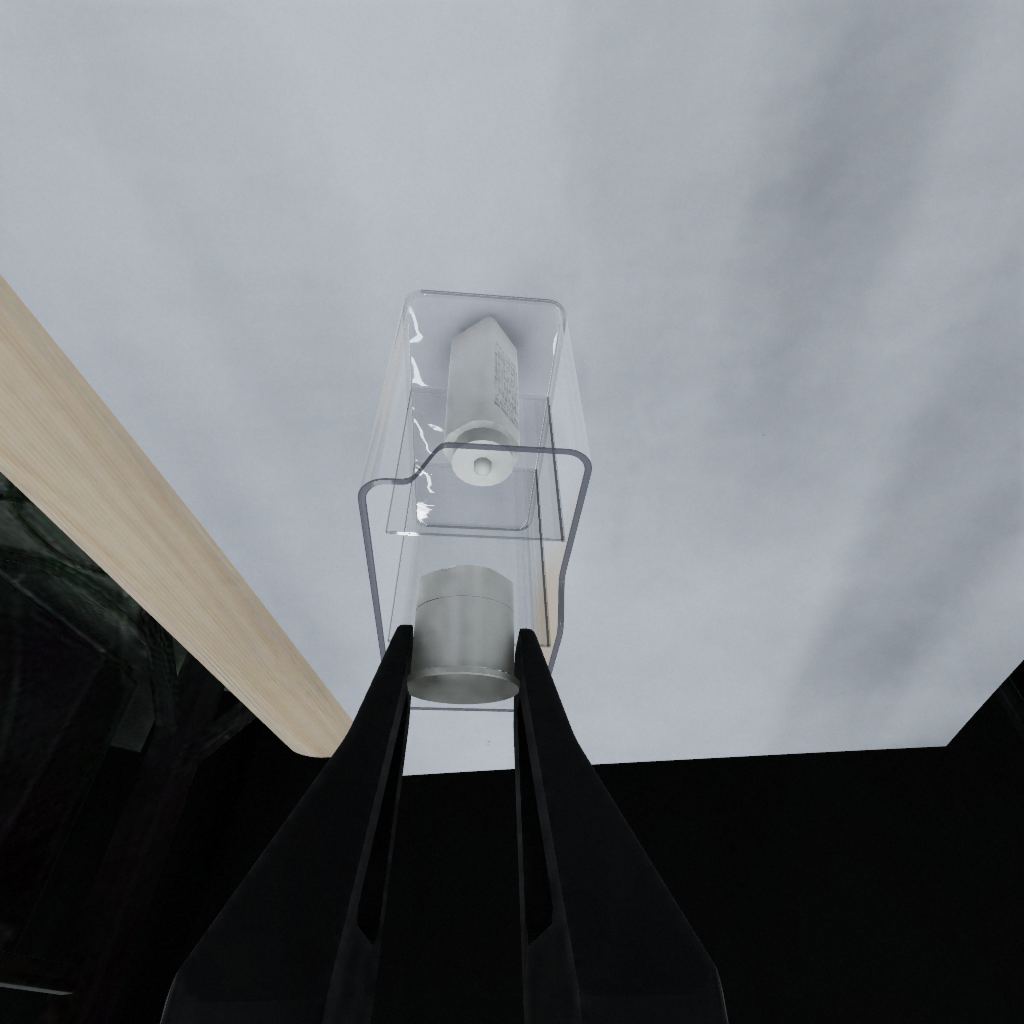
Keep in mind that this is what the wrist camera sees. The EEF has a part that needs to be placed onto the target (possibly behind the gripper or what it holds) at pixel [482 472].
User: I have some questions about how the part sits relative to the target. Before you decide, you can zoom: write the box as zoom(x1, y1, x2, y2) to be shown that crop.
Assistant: zoom(300, 350, 630, 680)
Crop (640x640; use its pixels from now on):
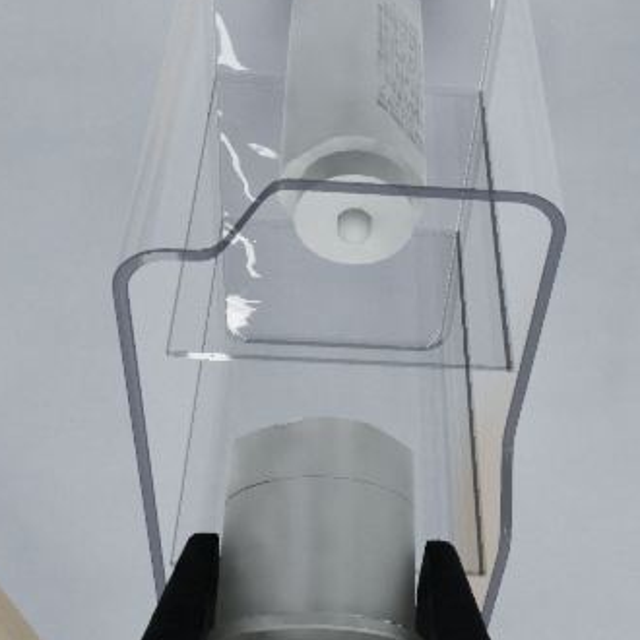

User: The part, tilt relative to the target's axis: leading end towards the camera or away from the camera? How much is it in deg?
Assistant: towards, 12°

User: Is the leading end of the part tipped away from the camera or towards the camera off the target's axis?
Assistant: towards

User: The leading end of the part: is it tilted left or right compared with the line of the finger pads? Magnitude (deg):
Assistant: 0°

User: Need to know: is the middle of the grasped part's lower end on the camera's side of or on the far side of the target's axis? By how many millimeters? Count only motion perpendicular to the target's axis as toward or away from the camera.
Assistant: camera's side, 0.1 mm
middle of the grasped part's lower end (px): (322, 457)
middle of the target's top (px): (353, 237)
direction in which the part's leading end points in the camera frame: [0.00, -0.85, 0.52]
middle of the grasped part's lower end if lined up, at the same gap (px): (347, 458)
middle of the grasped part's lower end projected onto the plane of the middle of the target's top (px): (333, 236)
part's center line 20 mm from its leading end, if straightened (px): (316, 595)
